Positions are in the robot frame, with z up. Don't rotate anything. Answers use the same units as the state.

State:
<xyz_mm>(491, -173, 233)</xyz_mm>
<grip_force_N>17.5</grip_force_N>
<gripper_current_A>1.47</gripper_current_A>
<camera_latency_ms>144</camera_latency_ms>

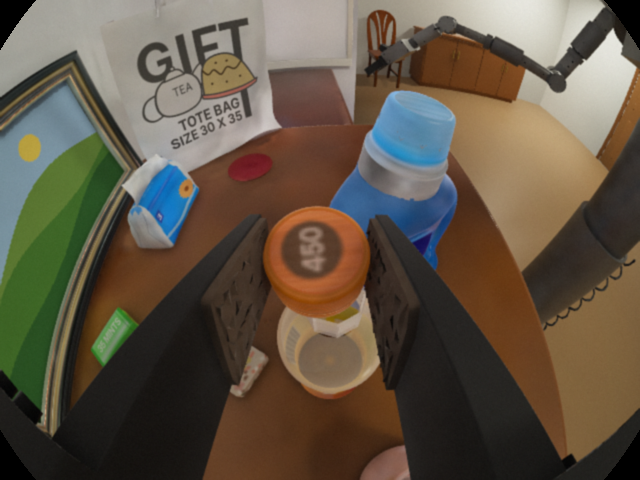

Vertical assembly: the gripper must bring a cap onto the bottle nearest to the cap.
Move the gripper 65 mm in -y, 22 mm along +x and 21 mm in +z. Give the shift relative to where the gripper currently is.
(22, -65, 21)
